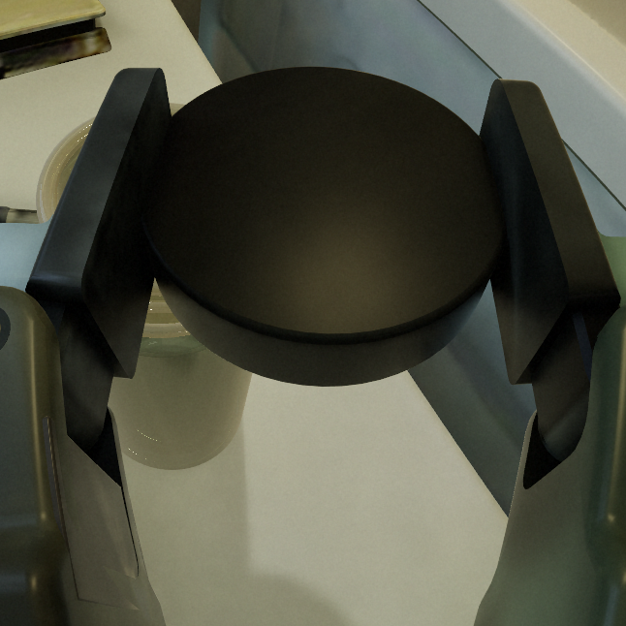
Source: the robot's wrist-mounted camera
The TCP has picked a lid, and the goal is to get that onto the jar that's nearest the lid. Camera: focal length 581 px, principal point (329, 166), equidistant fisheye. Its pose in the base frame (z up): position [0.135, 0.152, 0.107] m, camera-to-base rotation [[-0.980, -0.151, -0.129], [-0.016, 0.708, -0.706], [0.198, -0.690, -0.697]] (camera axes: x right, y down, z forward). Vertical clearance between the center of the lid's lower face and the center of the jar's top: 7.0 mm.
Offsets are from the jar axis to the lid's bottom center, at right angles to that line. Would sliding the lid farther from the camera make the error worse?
No
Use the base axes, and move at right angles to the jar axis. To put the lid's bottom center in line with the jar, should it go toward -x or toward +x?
+x
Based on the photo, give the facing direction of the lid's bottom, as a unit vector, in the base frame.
[-0.14, 0.00, -0.99]
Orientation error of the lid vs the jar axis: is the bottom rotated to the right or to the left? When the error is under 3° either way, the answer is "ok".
Right
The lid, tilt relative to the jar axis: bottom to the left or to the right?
Right
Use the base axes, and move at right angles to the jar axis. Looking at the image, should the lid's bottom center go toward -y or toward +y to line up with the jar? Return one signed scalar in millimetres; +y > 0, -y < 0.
-11.8
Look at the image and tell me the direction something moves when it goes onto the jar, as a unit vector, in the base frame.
[0.00, 0.00, -1.00]
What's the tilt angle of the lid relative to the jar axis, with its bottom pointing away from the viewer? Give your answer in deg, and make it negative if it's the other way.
0
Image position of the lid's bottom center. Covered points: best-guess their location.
(320, 232)
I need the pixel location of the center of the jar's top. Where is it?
(159, 180)
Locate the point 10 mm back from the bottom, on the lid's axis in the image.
(323, 188)
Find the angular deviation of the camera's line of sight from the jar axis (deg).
42°
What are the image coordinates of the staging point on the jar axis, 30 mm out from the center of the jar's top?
(160, 33)
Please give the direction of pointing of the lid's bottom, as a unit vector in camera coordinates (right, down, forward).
[-0.06, 0.70, 0.71]
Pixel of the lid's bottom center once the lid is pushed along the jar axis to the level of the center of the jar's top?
(311, 259)
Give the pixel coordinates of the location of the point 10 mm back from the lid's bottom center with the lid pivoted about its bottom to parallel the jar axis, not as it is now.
(333, 189)
